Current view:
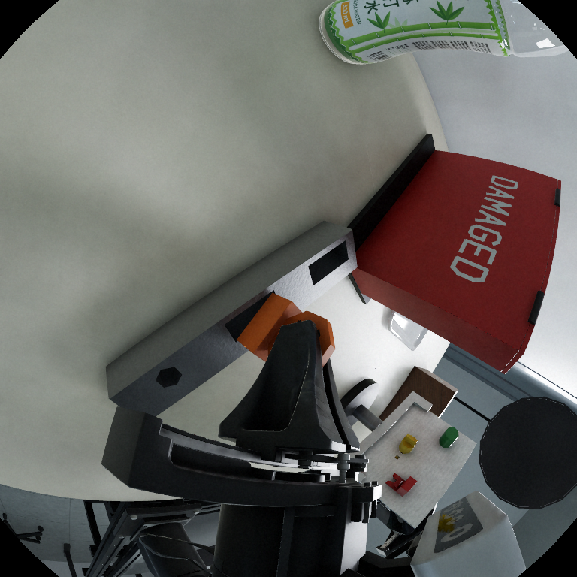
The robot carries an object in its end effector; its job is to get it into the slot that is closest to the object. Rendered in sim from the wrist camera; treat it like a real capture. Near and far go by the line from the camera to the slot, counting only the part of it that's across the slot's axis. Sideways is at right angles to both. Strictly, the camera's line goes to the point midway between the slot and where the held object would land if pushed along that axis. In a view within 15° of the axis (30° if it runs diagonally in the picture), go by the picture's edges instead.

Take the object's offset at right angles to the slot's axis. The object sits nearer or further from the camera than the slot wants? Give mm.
Further, 4.9 mm.
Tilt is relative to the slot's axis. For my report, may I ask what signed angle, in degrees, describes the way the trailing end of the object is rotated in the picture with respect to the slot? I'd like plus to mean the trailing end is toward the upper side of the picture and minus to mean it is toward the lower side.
+7°
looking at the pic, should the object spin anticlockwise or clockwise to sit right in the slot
clockwise
